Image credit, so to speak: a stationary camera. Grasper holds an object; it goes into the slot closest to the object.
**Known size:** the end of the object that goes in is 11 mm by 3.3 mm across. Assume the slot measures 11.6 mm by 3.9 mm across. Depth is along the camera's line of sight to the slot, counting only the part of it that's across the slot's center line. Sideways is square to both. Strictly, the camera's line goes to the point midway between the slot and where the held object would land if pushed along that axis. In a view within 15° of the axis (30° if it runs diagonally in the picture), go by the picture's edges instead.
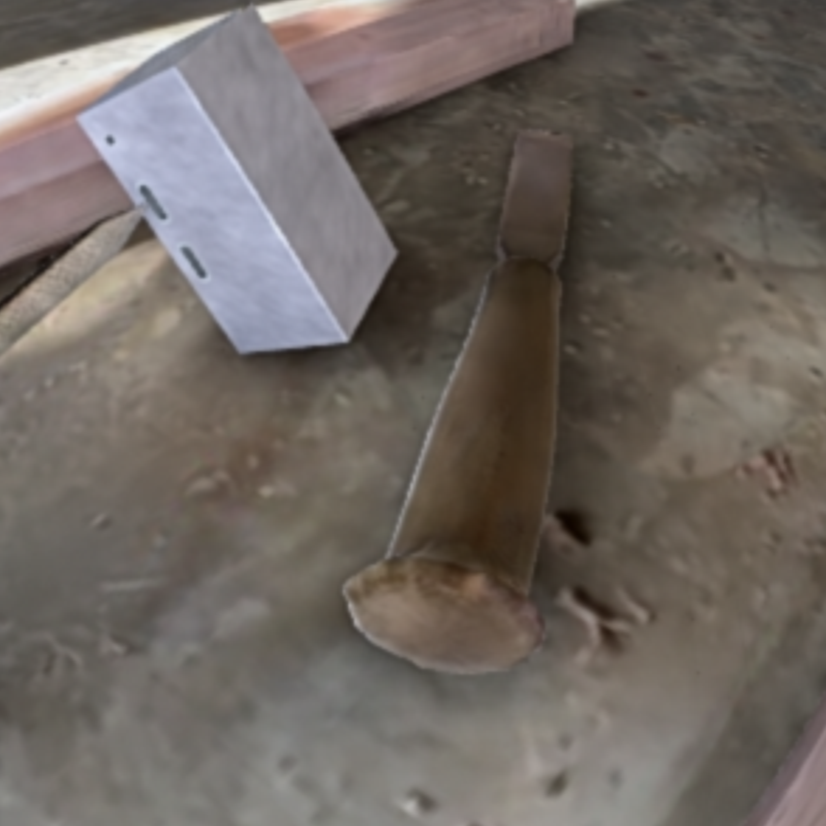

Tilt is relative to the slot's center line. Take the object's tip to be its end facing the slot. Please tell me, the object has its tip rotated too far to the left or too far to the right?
Too far to the right.

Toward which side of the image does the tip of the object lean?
Right

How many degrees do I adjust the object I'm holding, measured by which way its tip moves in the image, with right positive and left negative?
-6°

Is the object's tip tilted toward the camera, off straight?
Yes.

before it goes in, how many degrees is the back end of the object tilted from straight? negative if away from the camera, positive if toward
-14°

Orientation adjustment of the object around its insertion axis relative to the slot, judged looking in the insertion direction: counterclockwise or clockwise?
counterclockwise

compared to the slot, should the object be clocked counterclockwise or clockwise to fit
counterclockwise
